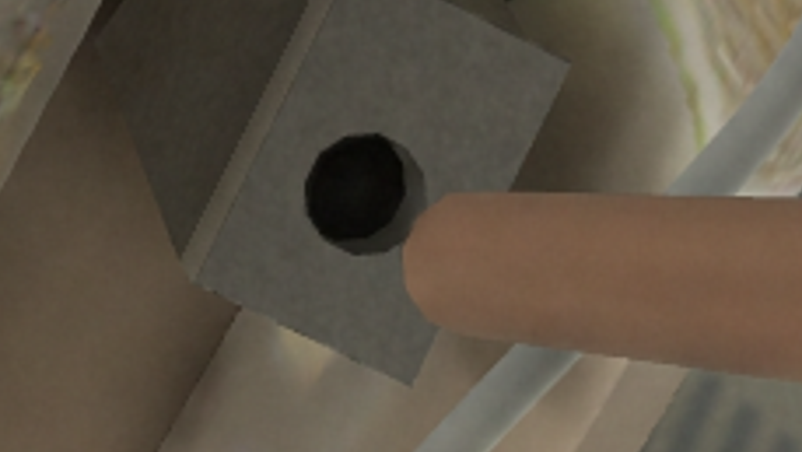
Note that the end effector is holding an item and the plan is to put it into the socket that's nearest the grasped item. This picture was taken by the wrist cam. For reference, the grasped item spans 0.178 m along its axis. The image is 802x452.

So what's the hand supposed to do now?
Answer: Swing the item's tail end 10° left and 3° down in the image, pivoting on its leading end. Shift the item 1 mm right and 1 mm down in the image. Then guide it straight in.
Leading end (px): (472, 263)
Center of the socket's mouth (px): (365, 194)
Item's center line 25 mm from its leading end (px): (594, 272)
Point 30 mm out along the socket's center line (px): (401, 217)
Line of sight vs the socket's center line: 6°
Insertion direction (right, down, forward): [-0.19, -0.06, 0.98]
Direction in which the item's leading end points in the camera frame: [-0.36, -0.01, 0.93]
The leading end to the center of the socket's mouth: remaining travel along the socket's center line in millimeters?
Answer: Unclear when looking along the axis: probably 65 to 100 mm. A side view would settle it.
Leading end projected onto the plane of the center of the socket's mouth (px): (351, 185)
